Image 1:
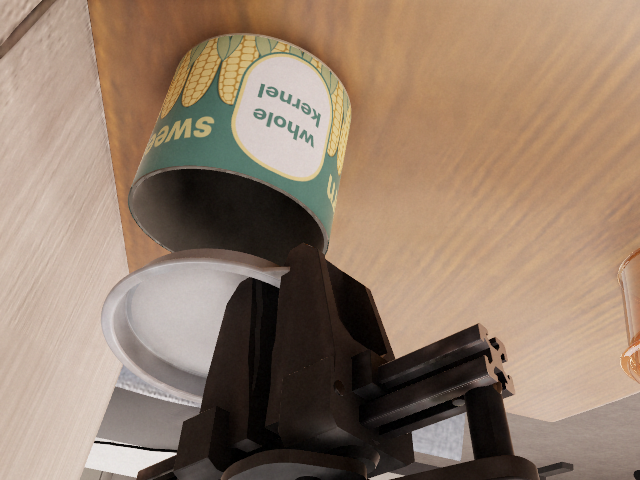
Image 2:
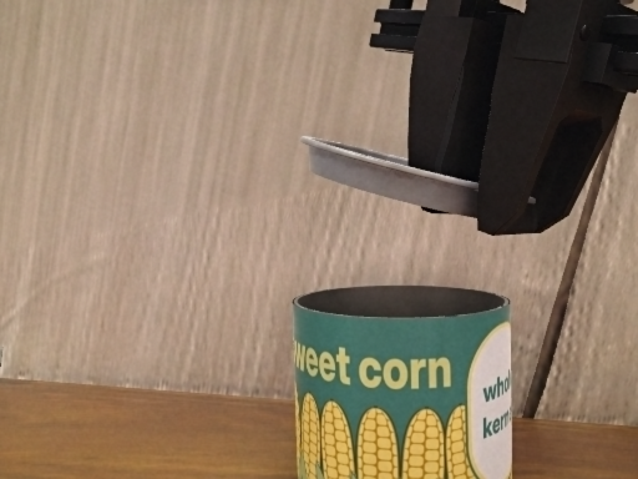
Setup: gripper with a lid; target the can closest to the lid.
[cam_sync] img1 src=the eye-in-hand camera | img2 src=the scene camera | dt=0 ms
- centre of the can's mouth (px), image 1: [228, 228]
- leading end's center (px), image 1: [226, 320]
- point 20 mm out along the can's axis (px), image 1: [213, 284]
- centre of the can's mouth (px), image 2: [398, 300]
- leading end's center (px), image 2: [407, 193]
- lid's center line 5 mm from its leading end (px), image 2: [411, 176]
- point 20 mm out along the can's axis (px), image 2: [397, 234]
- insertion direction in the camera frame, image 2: [0.03, 1.00, 0.06]
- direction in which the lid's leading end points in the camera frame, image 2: [-0.24, 0.96, 0.18]
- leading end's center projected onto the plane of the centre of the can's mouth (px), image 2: [409, 304]
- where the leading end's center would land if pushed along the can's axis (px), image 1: [251, 226]
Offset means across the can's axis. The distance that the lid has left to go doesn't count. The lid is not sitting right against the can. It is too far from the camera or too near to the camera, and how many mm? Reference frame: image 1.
Too near to the camera, by 4.8 mm.
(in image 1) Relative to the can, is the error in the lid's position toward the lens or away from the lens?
Toward the lens
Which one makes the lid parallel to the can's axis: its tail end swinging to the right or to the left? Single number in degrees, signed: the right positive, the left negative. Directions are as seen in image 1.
-1
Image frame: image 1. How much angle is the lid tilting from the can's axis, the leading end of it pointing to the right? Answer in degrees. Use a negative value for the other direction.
-1
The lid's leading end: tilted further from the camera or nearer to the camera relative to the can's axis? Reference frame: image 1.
further
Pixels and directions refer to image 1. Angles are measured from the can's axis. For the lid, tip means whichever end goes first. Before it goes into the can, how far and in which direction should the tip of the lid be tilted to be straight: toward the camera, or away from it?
17° toward the camera
